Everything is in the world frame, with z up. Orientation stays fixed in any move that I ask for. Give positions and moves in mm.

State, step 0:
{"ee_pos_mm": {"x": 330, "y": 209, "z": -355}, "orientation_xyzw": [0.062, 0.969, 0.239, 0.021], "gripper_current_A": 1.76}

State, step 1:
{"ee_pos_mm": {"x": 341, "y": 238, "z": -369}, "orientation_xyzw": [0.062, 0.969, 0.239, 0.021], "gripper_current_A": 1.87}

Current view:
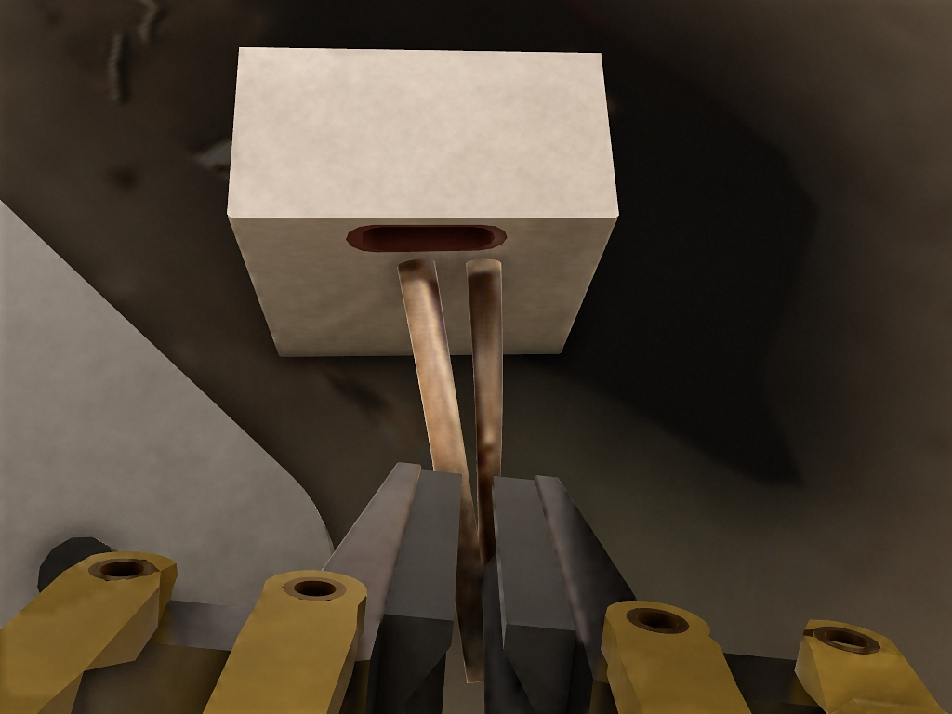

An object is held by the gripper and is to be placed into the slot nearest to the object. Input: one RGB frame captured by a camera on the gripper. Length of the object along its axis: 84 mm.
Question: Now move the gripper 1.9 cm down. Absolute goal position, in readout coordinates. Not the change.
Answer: {"x": 341, "y": 238, "z": -388}

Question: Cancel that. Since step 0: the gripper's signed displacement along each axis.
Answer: {"x": 11, "y": 29, "z": -14}
